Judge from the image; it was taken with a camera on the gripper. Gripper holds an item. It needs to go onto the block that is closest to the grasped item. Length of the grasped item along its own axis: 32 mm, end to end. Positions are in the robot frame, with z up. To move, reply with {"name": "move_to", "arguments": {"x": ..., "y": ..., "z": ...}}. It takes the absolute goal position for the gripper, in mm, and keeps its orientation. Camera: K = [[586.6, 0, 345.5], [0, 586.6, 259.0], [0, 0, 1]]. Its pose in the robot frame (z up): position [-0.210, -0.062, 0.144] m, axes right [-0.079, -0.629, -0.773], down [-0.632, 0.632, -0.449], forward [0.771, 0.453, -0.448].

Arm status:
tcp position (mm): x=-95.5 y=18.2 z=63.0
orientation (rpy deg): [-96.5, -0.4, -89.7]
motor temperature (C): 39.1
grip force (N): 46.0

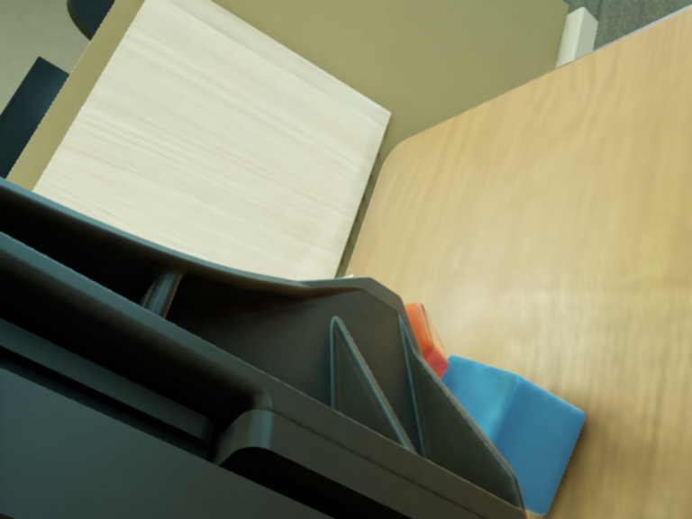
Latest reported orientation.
[-96.5, -0.4, -89.7]

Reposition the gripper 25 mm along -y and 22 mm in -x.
{"name": "move_to", "arguments": {"x": -117.5, "y": -6.8, "z": 63.0}}
